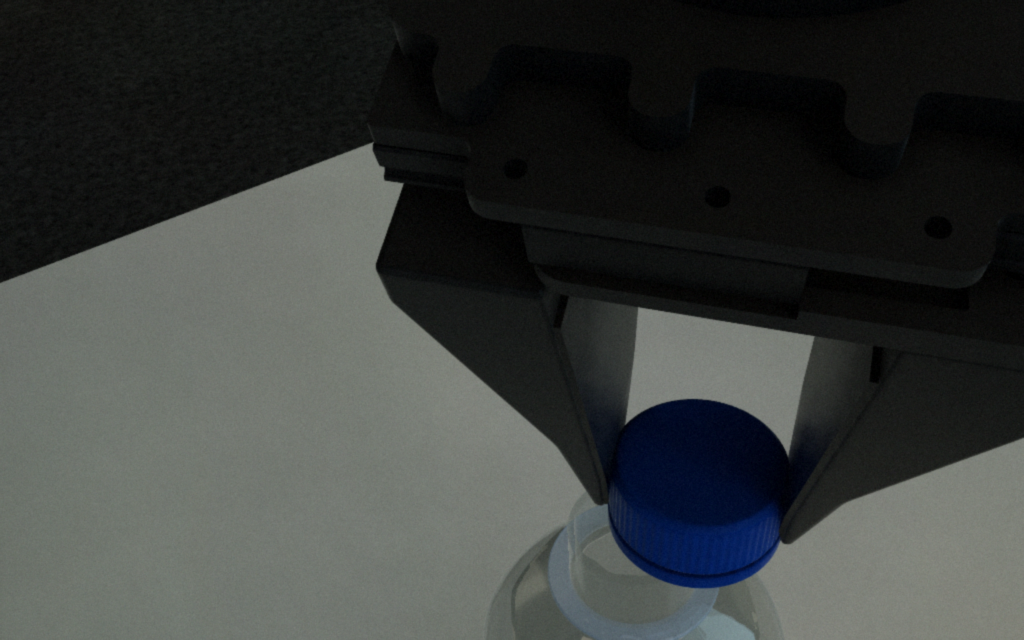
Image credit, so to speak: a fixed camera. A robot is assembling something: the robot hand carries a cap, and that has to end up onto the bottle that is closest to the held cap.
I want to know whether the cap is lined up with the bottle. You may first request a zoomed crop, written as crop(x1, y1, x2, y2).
crop(470, 240, 870, 640)
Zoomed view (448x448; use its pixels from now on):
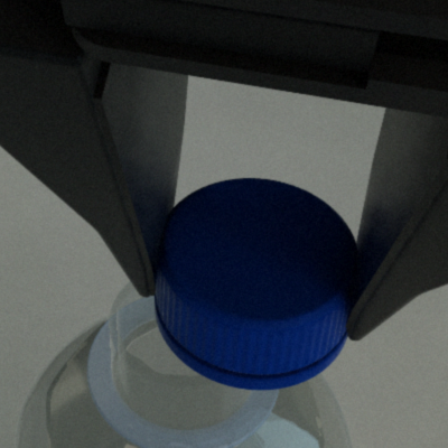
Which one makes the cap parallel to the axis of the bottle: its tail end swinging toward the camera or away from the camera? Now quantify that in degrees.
Toward, 1°
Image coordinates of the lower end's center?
(251, 309)
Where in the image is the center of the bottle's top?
(183, 322)
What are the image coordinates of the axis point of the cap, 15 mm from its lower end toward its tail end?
(257, 245)
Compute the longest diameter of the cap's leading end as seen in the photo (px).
196 px
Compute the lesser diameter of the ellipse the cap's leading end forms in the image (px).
153 px
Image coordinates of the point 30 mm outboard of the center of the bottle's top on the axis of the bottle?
(186, 195)
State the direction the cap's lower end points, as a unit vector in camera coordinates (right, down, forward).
[0.05, 0.75, 0.66]
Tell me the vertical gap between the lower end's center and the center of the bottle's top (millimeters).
3.9 mm
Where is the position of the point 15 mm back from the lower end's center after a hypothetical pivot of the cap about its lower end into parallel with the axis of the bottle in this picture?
(256, 247)
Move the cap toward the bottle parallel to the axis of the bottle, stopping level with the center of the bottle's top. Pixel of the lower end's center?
(249, 324)
